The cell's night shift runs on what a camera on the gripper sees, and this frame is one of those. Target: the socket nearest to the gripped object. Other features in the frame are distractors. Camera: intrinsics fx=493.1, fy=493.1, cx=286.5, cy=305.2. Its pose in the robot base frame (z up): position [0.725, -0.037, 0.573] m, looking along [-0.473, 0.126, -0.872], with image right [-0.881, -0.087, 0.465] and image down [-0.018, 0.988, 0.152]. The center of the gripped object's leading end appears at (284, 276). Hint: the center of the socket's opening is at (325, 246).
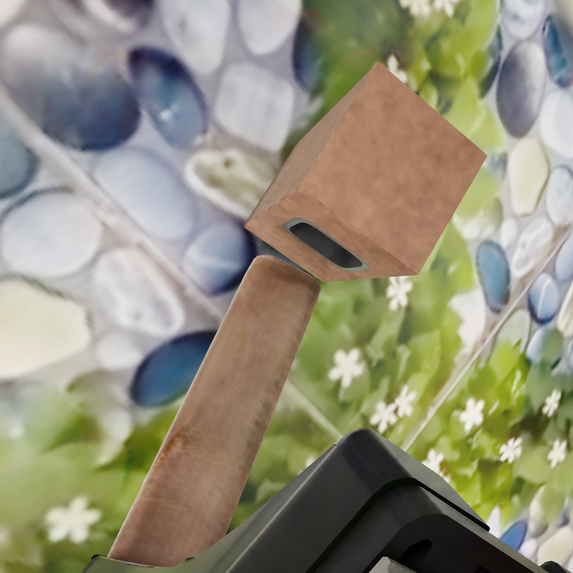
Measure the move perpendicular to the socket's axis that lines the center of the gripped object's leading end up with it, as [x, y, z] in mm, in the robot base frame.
[-4.0, 2.3, 7.2]
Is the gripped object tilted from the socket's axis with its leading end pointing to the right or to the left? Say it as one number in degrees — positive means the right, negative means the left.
-7.5
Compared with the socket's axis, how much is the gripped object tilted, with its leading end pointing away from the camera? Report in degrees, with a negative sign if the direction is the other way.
20.9
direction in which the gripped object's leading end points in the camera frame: [0.34, -0.81, 0.47]
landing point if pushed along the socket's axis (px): (308, 239)
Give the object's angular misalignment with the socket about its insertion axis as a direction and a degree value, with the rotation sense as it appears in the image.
anticlockwise 7.9 deg
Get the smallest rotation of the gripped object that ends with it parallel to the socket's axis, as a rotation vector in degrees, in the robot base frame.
[-19, 11, 3]
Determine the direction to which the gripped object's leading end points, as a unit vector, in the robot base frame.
[-0.51, -0.77, -0.37]
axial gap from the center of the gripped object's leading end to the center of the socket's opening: 18.7 mm
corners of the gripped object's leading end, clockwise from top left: (263, 248), (324, 280), (303, 302), (248, 273)
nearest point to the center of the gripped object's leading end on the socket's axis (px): (301, 284)
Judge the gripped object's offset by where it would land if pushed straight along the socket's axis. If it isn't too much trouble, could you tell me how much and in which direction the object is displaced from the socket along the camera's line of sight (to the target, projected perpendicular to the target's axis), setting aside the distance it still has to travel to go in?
4.3 mm away from the camera
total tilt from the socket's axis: 22.2 degrees
